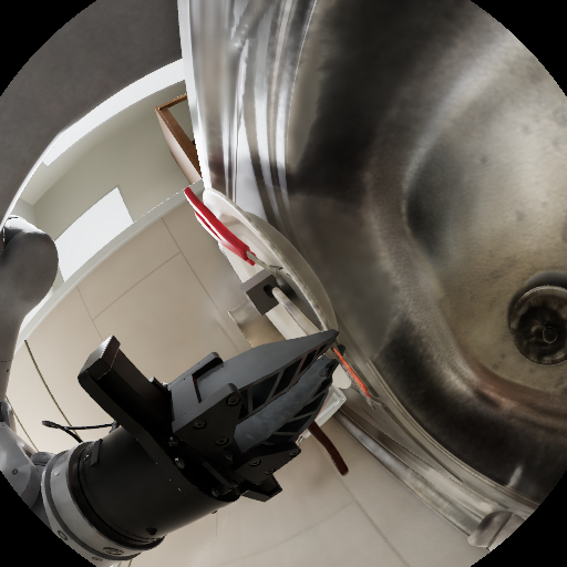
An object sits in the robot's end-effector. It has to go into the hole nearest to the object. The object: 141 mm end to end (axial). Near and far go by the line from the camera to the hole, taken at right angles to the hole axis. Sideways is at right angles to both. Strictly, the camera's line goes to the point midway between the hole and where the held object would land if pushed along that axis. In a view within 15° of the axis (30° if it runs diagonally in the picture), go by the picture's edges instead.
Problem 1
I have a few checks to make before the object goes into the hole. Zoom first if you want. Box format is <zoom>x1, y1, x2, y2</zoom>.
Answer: <zoom>230, 220, 350, 340</zoom>
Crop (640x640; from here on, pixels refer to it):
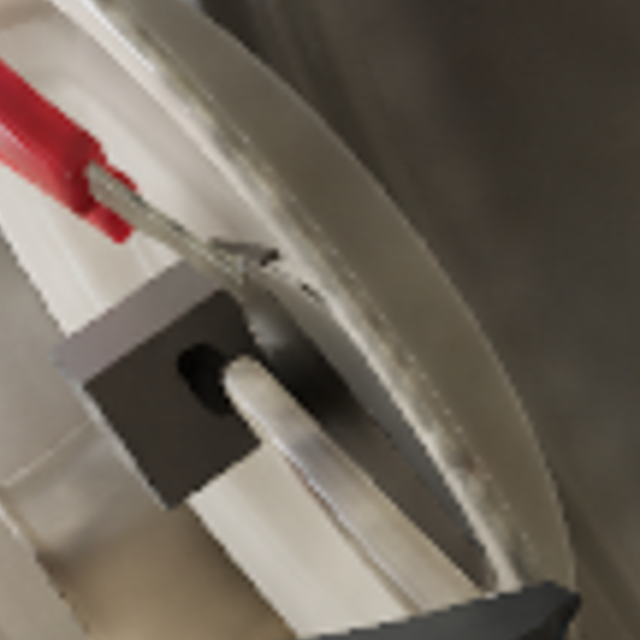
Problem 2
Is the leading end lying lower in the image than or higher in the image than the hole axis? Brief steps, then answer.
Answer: Leading end at (251, 389), hole at (212, 380)
Gap along the axis ≈ 18.9 mm
Pushed straight in, it lands at (218, 370)
Its miss has a component of 11.0 px up in the image
Scale that way ≈ 5.5 px/mm
Offset = 11.0 / 5.5 = 2.0 mm
Final answer: higher
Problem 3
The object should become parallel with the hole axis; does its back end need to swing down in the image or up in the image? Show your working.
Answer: Leading end at (251, 389)
50 mm back along its center line: (353, 509)
If it were straight, that would be at (372, 458)
The difference has a component of 53.7 px down in the image
At about 7.59 px/mm, that's 53.7 / 7.59 = 7.1 mm
Its back end leans asin(7.1 / 50) = 8° that way, so its leading end points up in the image
Final answer: up
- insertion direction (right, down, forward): [-0.34, -0.14, 0.93]
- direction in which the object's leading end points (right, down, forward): [-0.29, -0.28, 0.91]
